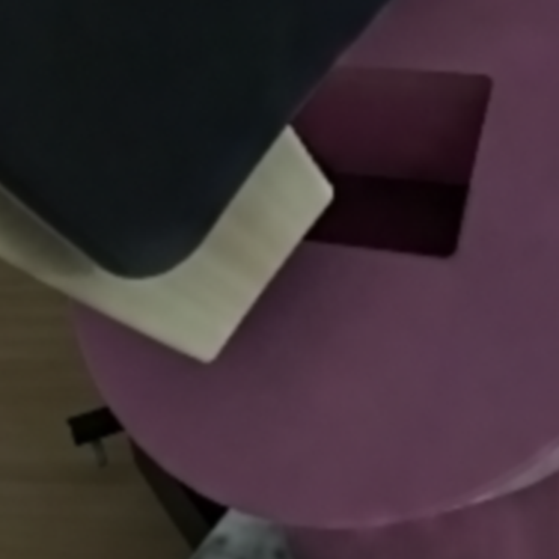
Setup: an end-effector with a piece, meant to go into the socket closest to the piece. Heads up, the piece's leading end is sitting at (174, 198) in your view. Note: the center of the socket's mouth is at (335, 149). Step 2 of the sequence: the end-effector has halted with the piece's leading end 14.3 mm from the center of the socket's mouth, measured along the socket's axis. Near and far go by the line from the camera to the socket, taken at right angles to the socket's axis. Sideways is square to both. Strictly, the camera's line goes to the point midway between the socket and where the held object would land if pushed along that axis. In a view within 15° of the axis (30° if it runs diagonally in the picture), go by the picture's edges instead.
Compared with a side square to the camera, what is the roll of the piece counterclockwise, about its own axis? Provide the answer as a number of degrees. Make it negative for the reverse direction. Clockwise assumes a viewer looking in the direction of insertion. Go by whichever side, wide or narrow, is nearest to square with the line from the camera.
1
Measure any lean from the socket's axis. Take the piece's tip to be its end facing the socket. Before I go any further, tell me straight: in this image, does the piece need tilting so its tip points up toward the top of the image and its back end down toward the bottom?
Yes
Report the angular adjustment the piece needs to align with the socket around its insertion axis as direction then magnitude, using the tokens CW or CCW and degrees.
CCW 25
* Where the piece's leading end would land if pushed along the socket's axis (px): (253, 254)
